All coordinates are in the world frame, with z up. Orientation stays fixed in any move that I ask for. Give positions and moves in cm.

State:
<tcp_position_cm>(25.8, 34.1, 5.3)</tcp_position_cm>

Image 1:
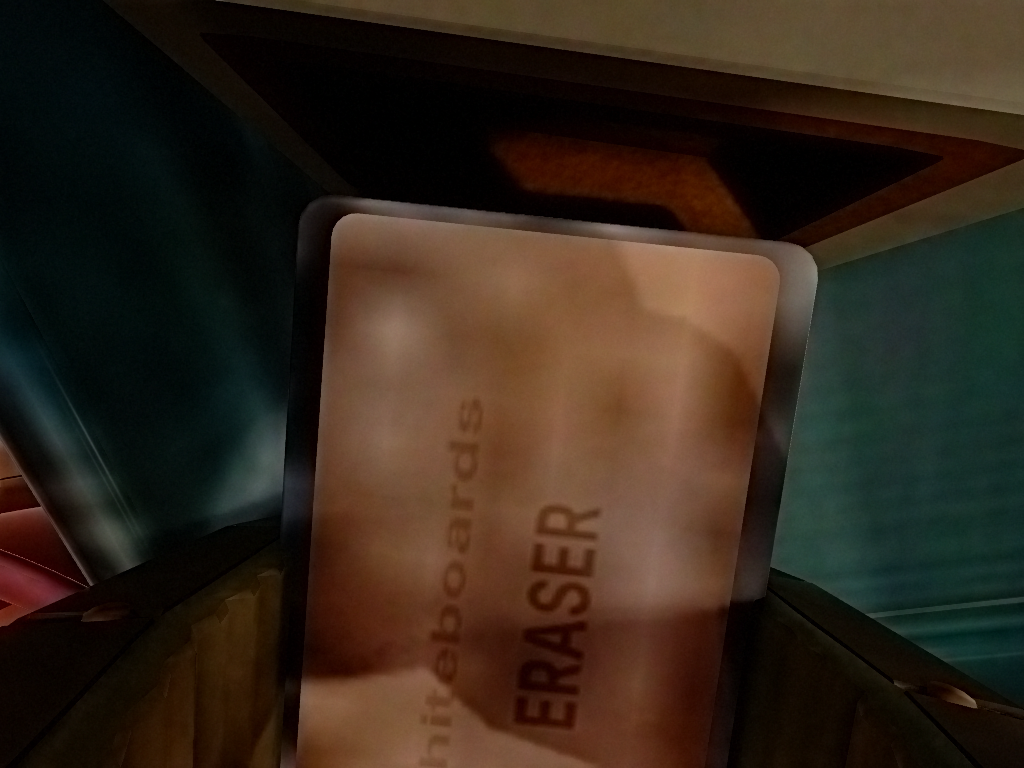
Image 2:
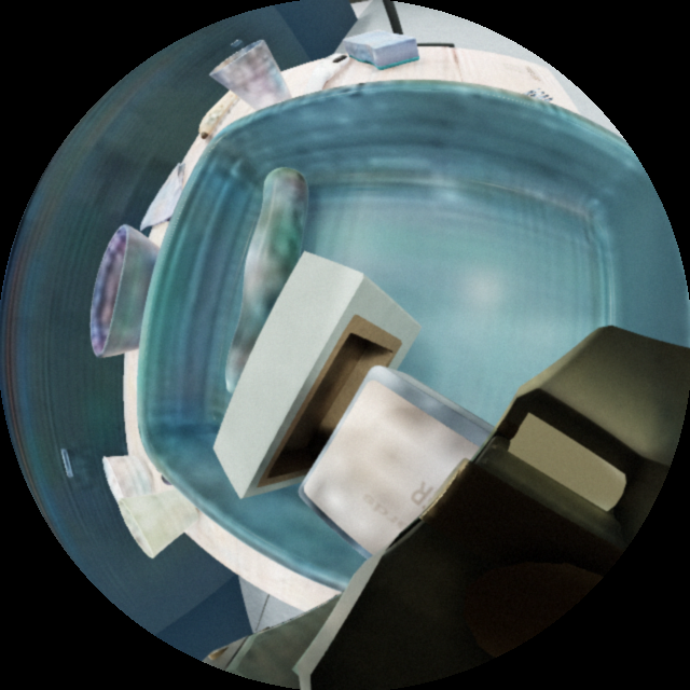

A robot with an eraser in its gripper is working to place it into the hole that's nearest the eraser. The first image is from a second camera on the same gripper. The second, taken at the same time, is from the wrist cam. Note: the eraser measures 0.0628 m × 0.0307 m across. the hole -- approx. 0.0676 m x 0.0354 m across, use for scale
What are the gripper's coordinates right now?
(25.8, 34.1, 5.3)
